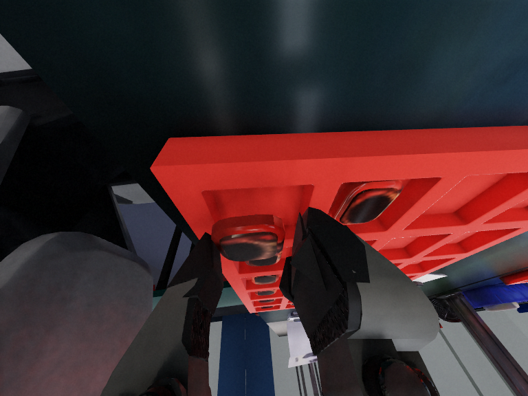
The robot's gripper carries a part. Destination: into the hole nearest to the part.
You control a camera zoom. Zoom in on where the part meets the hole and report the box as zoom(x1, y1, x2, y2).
zoom(80, 0, 400, 320)
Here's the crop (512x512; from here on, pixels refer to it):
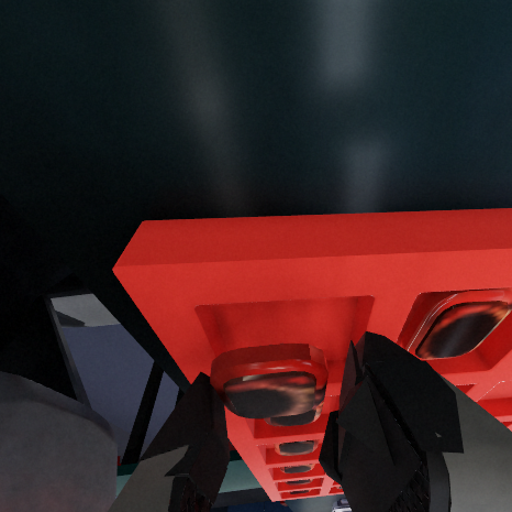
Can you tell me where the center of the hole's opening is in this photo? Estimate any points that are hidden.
(290, 353)
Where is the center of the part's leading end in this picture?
(272, 371)
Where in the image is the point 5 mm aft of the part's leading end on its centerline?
(273, 386)
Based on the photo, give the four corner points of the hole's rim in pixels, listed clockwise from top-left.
(192, 306), (379, 292), (351, 382), (231, 393)
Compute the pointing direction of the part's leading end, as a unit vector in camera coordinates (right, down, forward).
[-0.10, -0.79, 0.61]
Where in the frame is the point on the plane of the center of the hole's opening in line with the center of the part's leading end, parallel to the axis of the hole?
(271, 349)
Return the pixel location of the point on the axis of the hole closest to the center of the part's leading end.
(292, 374)
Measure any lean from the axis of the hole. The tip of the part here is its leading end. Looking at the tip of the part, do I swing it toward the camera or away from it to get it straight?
Away
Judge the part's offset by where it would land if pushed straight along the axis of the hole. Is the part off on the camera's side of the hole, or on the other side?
the camera's side
